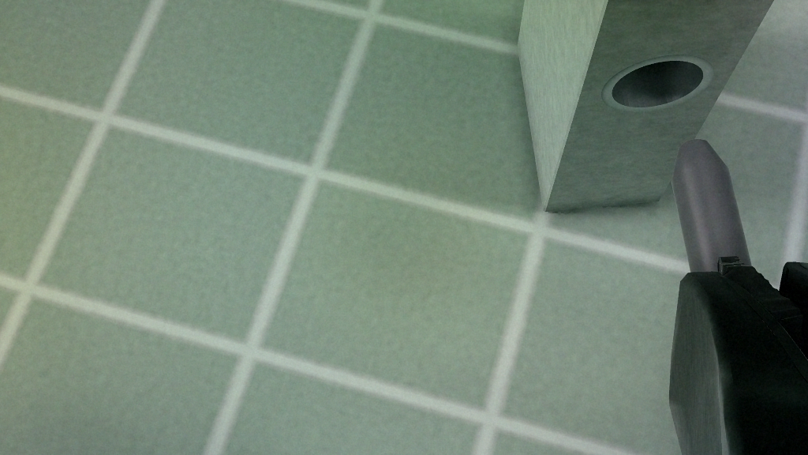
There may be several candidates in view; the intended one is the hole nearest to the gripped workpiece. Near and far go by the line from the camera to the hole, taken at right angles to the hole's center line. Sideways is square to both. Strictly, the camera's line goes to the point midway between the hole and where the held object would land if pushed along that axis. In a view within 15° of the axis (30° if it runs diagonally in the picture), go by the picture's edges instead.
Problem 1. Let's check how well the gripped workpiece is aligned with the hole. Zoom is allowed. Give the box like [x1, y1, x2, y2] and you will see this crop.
[468, 0, 808, 340]
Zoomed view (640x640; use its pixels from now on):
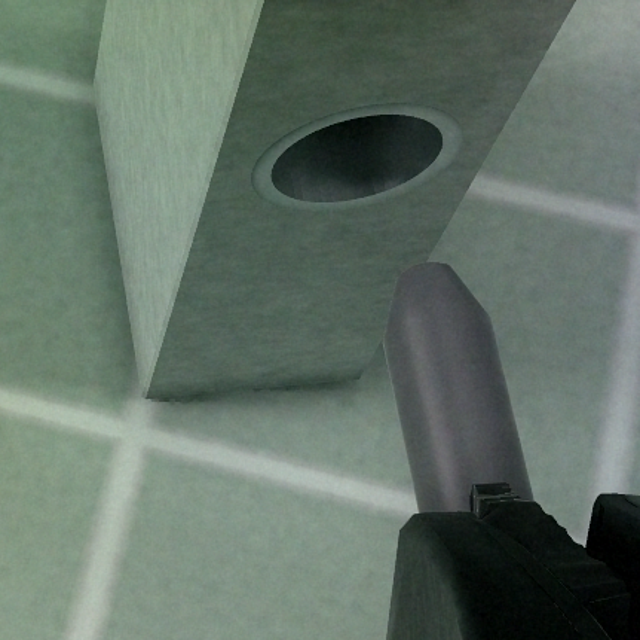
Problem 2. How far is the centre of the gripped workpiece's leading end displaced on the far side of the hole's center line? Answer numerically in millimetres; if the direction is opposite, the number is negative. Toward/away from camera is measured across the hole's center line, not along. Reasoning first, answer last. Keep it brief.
Leading end at [423, 272], hole at [356, 160]
Gap along the axis ≈ 12.6 mm
Pushed straight in, it lands at [390, 130]
Its miss has a component of 20.7 px toward the camera
Scale that way ≈ 5.89 px/mm
Offset = 20.7 / 5.89 = 3.5 mm
Final answer: -3.5
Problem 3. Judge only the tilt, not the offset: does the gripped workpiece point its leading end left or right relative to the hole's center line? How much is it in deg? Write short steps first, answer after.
Leading end at [423, 272]
10 mm back along its center line: [450, 393]
If it were straight, that would be at [450, 392]
The difference has a component of 0.5 px left
At about 14.11 px/mm, that's 0.5 / 14.11 = 0.0 mm
Its back end leans asin(0.0 / 10) = 0° that way
Final answer: 0 degrees
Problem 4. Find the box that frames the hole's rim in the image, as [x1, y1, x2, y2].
[271, 114, 442, 202]
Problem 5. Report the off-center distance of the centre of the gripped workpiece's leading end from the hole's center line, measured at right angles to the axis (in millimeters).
4.7
